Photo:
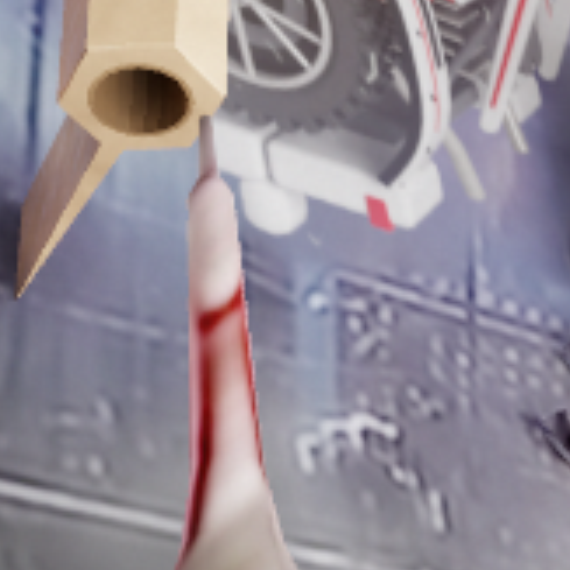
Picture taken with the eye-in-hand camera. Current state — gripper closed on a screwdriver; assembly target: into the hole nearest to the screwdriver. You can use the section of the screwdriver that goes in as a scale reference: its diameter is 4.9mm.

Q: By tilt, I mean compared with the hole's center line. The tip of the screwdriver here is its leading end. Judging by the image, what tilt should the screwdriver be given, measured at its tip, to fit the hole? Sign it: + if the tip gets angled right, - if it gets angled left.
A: 4°

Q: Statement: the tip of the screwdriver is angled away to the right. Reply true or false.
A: false

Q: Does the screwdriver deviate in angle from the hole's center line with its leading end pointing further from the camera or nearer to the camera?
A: further

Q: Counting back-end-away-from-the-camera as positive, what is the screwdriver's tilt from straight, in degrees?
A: -5 degrees

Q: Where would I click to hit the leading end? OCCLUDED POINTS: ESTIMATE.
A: [205, 118]

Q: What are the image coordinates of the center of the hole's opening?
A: [140, 101]

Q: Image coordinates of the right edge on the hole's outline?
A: [188, 103]

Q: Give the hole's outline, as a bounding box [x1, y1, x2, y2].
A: [93, 67, 188, 133]

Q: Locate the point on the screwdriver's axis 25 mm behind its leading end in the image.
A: [217, 304]

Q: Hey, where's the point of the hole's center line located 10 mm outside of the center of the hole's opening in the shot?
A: [137, 176]

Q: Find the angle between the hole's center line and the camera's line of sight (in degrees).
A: 50°

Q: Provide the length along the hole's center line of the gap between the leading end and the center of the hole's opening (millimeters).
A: 2.2 mm

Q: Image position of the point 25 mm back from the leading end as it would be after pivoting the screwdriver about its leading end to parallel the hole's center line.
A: [200, 315]
